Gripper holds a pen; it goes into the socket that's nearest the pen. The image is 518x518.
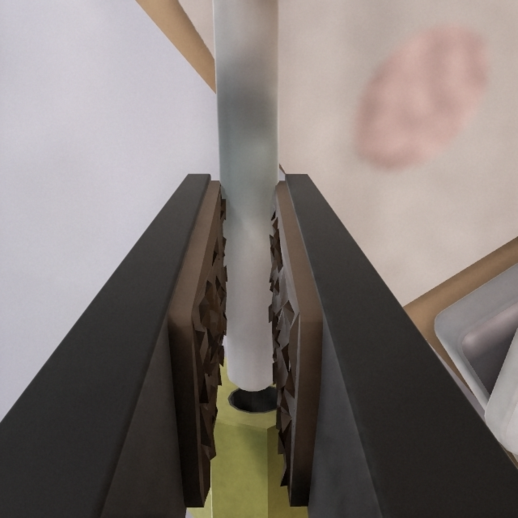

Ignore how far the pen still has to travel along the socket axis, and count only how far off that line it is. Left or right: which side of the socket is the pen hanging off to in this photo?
left
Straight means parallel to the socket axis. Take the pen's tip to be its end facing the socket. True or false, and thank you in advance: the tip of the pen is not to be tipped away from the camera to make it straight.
True
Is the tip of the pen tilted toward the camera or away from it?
away
